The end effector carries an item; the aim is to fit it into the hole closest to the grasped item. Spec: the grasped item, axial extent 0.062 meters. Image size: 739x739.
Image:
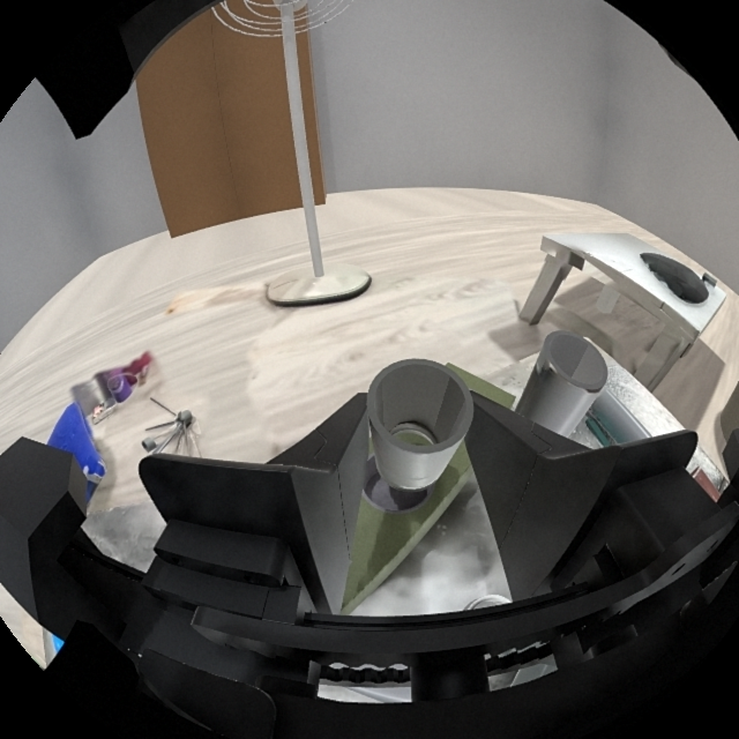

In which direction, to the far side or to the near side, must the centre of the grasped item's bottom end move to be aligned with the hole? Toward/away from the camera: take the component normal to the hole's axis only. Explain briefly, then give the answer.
Lower end at (409, 459), hole at (396, 478)
Gap along the axis ≈ 7.7 mm
Pushed straight in, it lands at (408, 466)
Its miss has a component of 12.0 px to the far side
Scale that way ≈ 1.71 px/mm
Offset = 12.0 / 1.71 = 7.0 mm
=> Near side

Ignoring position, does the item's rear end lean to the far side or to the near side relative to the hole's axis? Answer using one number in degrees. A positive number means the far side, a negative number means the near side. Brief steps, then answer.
Lower end at (409, 459)
50 mm back along its center line: (417, 418)
If it were straight, that would be at (414, 391)
The difference has a component of 24.8 px to the near side
At about 2.12 px/mm, that's 24.8 / 2.12 = 11.7 mm
Its rear end leans asin(11.7 / 50) = 14° that way, so its lower end points to the far side
=> -14

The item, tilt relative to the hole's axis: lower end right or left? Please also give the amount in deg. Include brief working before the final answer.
Lower end at (409, 459)
50 mm back along its center line: (417, 418)
If it were straight, that would be at (414, 391)
The difference has a component of 3.2 px right
At about 2.78 px/mm, that's 3.2 / 2.78 = 1.2 mm
Its rear end leans asin(1.2 / 50) = 1° that way, so its lower end points left
=> 1° left
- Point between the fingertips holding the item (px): (409, 405)
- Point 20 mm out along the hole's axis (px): (396, 458)
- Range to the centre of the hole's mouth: 15.7 cm
